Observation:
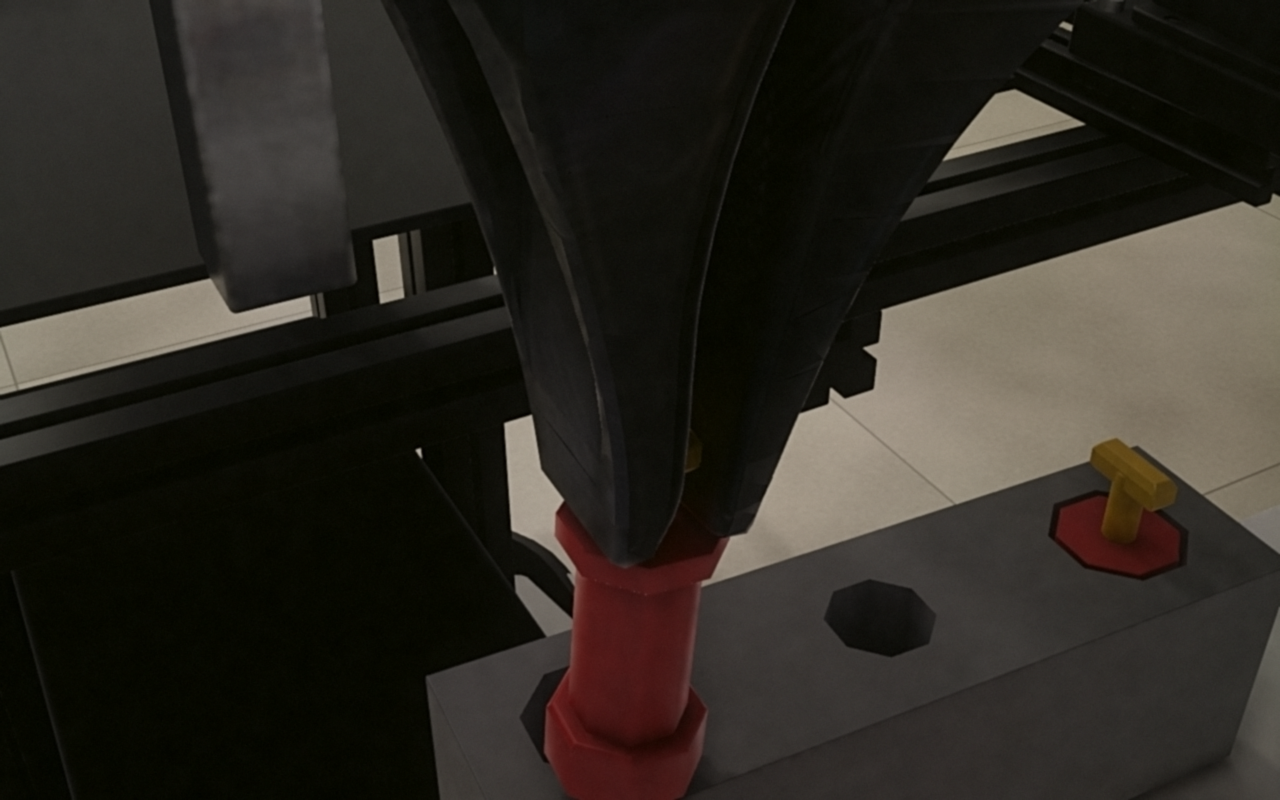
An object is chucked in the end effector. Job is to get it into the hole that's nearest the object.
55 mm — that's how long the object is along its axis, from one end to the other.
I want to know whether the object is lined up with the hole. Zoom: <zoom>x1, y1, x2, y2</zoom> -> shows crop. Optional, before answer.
<zoom>420, 450, 770, 800</zoom>
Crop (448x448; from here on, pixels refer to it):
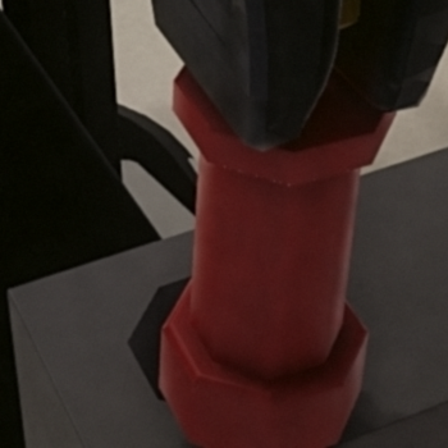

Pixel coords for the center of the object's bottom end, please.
[259, 394]

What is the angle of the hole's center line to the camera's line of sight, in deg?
44

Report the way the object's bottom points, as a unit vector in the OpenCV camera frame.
[-0.07, 0.84, 0.53]

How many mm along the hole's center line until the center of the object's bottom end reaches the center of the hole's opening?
5.2 mm

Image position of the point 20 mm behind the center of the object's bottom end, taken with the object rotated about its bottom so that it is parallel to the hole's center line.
[257, 250]

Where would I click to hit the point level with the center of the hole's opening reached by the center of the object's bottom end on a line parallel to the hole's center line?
[260, 429]

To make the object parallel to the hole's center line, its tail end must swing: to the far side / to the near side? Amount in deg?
2 deg to the near side

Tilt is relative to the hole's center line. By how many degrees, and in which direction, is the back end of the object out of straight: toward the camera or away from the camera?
2°, away from the camera

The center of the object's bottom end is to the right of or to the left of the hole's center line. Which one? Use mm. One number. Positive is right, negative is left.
+2.6

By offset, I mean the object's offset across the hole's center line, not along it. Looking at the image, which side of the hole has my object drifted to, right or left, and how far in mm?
Right, 2.6 mm

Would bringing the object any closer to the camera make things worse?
Yes

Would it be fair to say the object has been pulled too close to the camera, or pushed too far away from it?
pulled

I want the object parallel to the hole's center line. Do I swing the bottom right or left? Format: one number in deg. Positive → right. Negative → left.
+4

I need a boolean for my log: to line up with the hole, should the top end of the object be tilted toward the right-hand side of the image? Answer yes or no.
no
